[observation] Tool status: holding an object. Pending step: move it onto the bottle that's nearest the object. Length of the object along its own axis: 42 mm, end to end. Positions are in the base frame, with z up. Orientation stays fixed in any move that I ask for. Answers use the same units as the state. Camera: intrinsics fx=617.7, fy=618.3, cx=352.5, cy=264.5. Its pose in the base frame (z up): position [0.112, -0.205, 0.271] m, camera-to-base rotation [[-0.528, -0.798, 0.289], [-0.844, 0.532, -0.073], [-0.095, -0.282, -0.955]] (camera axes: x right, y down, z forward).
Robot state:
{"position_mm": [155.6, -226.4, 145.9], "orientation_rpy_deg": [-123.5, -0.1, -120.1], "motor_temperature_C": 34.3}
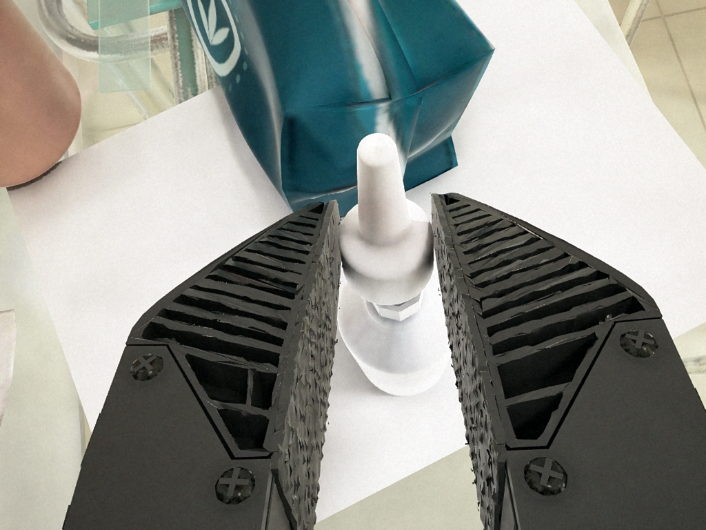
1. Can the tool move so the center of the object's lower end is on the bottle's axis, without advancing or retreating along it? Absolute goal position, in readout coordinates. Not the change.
[157.2, -228.4, 145.9]
